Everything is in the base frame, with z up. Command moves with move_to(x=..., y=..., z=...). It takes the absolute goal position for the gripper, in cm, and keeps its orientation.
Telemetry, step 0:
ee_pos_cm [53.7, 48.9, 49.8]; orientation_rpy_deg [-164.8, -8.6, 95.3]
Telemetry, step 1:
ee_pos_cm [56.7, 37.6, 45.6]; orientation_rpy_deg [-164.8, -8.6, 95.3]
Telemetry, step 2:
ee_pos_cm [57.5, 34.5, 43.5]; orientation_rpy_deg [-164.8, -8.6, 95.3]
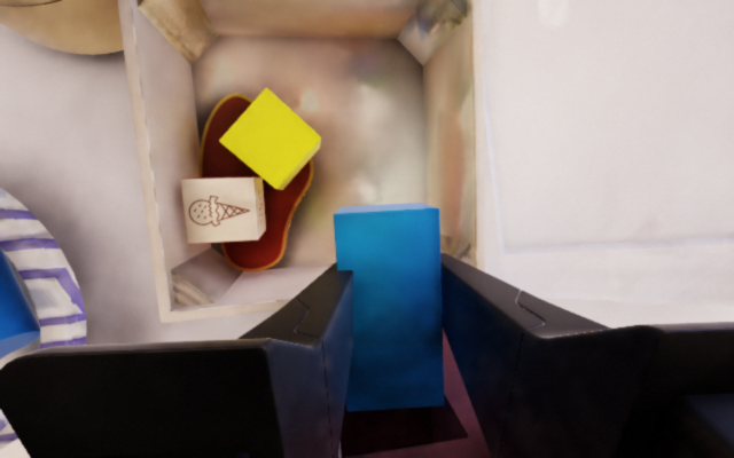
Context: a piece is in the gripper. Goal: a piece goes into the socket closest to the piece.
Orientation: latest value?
[-164.8, -8.6, 95.3]
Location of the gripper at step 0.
[53.7, 48.9, 49.8]
